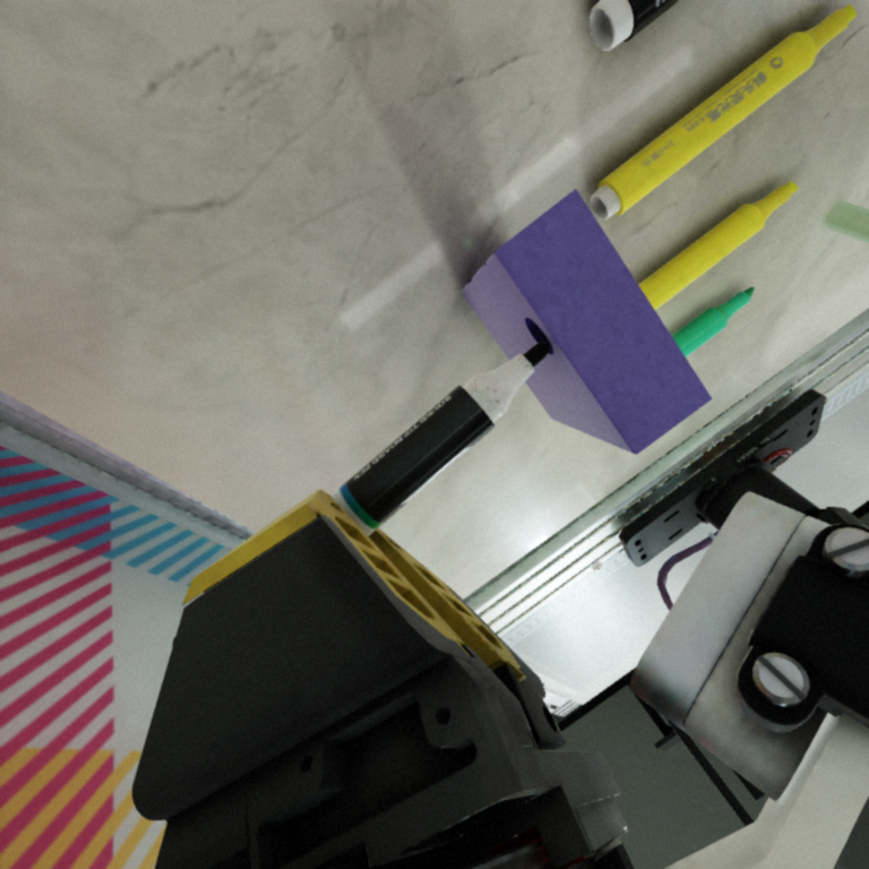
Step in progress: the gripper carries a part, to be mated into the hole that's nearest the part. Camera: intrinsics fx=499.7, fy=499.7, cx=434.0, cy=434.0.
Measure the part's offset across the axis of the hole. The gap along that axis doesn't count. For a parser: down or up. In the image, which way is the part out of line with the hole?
down
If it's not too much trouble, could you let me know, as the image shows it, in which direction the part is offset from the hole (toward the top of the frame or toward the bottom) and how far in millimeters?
Toward the bottom of the frame, 3.3 mm
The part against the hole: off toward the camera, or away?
toward the camera
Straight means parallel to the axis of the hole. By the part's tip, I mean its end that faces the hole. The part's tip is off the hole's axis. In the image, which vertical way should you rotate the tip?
Down
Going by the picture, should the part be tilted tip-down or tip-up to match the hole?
tip-down
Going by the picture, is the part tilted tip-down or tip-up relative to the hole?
tip-up
